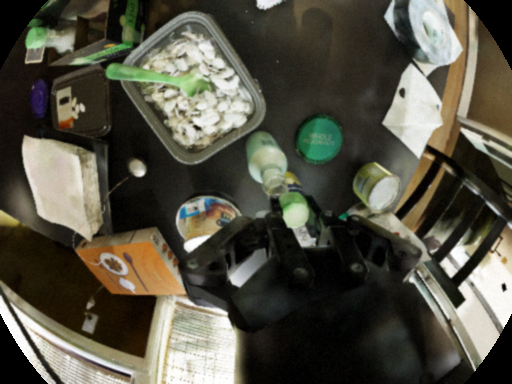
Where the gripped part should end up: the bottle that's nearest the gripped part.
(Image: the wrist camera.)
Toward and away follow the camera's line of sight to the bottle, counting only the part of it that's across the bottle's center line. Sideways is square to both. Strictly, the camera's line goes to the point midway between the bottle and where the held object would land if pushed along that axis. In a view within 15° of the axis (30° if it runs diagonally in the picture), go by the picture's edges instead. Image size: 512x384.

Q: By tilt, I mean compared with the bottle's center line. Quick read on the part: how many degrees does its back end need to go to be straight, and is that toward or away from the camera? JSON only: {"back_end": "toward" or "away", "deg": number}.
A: {"back_end": "away", "deg": 7.1}

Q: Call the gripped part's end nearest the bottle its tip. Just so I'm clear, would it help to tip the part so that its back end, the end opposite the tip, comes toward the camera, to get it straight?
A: No

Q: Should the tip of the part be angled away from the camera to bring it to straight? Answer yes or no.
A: no

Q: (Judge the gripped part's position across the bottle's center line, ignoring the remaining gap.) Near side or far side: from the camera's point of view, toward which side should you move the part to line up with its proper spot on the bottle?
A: Near side

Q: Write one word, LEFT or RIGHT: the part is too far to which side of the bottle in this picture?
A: RIGHT

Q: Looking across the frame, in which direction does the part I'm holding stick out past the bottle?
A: To the right.

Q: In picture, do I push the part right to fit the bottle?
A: No
